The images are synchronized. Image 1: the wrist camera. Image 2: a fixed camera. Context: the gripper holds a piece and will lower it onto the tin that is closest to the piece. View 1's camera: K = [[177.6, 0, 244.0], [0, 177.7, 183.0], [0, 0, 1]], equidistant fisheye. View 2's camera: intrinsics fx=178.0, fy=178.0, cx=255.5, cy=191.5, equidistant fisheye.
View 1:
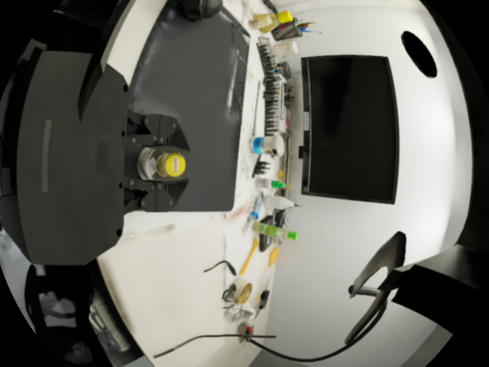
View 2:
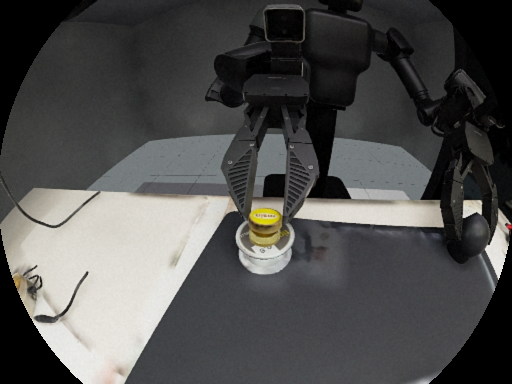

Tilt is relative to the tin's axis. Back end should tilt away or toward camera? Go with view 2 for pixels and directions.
toward
